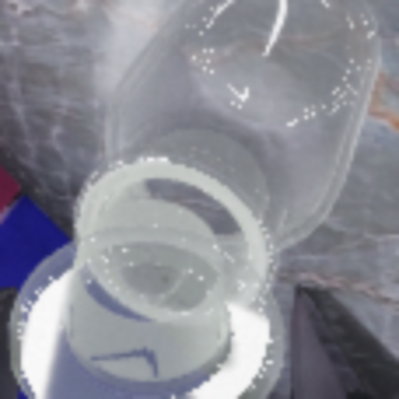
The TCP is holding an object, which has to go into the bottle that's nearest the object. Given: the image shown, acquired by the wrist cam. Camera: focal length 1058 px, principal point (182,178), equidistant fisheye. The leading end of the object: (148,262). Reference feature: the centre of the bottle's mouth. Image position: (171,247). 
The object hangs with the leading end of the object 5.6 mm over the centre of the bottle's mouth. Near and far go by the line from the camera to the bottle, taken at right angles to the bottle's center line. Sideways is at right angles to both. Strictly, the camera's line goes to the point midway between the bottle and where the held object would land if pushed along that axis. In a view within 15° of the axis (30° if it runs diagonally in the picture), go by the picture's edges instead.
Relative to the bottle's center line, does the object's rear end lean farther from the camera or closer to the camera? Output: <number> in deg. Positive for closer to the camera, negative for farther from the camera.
12
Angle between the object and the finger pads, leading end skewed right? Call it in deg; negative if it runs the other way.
0
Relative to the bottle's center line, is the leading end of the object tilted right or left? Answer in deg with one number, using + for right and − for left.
-14
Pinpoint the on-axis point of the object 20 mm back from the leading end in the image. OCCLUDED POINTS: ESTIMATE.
(146,339)
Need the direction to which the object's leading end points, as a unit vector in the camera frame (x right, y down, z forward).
[-0.01, -0.46, 0.89]
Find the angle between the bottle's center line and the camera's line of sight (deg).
40 degrees
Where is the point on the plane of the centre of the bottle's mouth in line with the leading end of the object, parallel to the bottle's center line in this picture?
(160,242)
